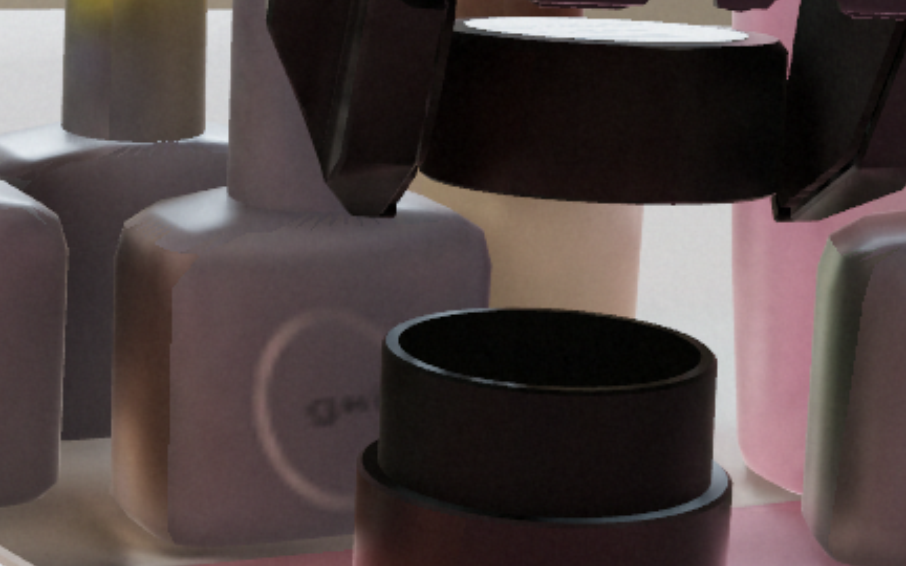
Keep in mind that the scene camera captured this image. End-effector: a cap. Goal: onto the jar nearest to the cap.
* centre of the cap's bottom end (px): (599, 181)
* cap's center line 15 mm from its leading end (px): (607, 35)
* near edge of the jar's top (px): (545, 391)
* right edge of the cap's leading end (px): (782, 190)
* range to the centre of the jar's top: 34.0 cm
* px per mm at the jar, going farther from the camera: 2.6
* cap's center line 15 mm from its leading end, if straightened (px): (608, 37)
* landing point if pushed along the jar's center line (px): (592, 298)
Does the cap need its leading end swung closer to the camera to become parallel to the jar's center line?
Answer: no
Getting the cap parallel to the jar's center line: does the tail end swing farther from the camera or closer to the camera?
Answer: closer
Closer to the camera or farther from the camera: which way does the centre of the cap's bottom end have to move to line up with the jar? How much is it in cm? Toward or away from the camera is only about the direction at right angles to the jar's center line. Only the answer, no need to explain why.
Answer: closer, 2.05 cm
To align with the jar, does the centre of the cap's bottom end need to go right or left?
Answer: left
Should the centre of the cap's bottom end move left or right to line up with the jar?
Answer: left
